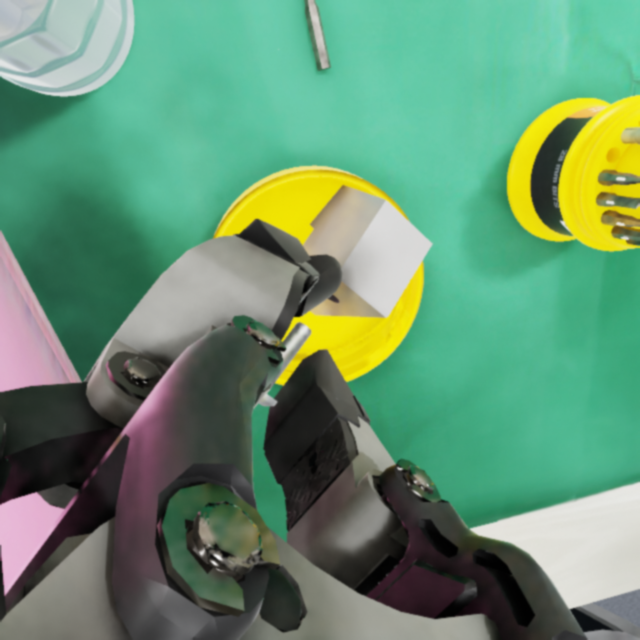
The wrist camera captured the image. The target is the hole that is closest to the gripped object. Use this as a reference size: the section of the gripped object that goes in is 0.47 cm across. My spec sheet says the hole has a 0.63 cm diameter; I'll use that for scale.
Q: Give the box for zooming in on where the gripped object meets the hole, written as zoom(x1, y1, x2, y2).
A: zoom(240, 240, 390, 390)
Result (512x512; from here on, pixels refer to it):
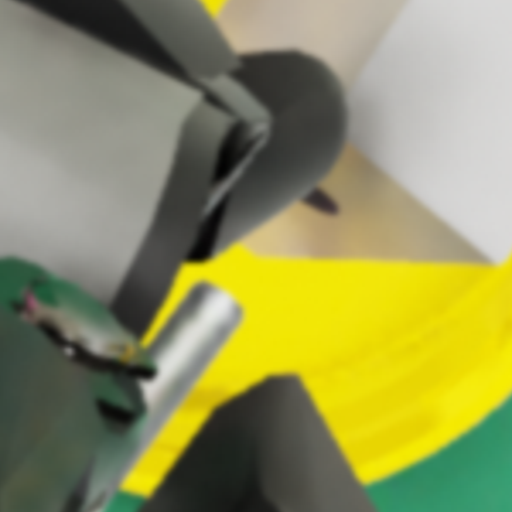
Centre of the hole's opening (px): [306, 192]
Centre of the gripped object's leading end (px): [223, 295]
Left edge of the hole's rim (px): [273, 170]
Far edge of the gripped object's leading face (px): [220, 299]
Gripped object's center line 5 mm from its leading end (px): [184, 347]
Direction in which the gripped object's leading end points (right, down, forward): [0.58, -0.79, 0.19]
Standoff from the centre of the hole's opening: 0.0117 m
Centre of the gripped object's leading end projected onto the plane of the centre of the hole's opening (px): [303, 172]
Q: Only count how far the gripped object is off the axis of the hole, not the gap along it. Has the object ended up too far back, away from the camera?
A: No
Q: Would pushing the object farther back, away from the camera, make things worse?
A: No
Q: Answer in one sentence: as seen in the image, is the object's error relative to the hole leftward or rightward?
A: Its error is leftward.
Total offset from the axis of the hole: 0.0047 m
